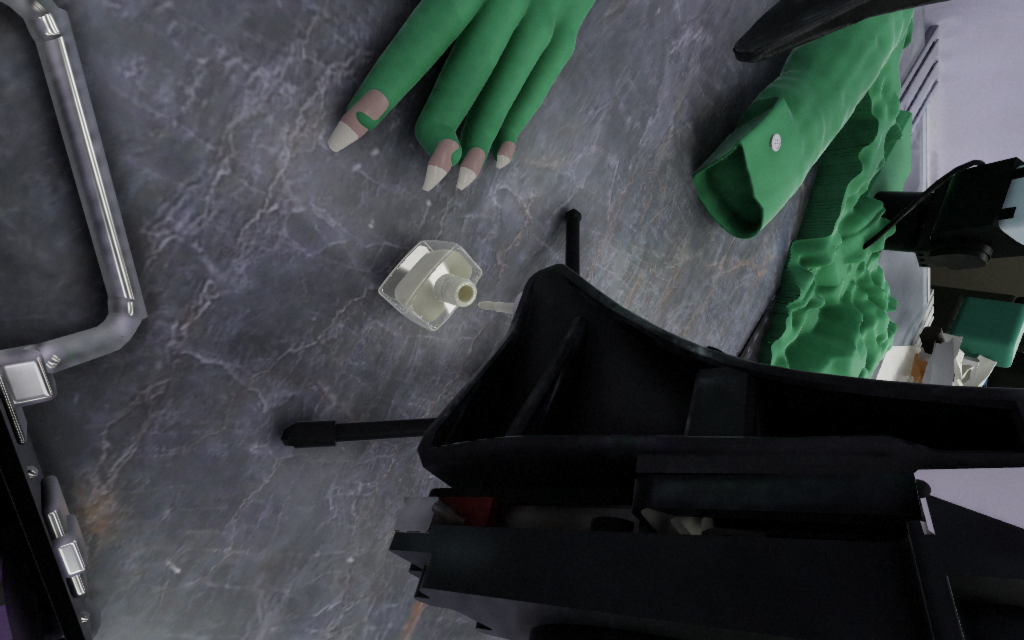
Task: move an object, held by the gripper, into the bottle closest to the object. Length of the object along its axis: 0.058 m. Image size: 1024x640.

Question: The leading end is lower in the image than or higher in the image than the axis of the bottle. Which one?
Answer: Lower

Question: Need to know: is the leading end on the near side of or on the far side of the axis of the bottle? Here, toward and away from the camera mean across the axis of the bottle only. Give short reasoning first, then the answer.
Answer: Leading end at (480, 304), bottle at (465, 293)
Gap along the axis ≈ 7.4 mm
Pushed straight in, it lands at (469, 301)
Its miss has a component of 5.7 px to the far side
Scale that way ≈ 2.0 px/mm
Offset = 5.7 / 2.0 = 2.8 mm
Final answer: Far side

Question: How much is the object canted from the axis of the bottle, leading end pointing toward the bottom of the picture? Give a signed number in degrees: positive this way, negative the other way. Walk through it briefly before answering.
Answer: Leading end at (480, 304)
10 mm back along its center line: (497, 306)
If it were straight, that would be at (496, 309)
The difference has a component of 2.9 px toward the top of the picture
At about 2.65 px/mm, that's 2.9 / 2.65 = 1.1 mm
Its rear end leans asin(1.1 / 10) = 6° that way, so its leading end points toward the bottom of the picture
Final answer: 6

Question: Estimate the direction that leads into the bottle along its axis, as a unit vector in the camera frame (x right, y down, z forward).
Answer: [-0.64, -0.21, 0.74]

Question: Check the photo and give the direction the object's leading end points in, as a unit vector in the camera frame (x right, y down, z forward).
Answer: [-0.67, -0.10, 0.73]
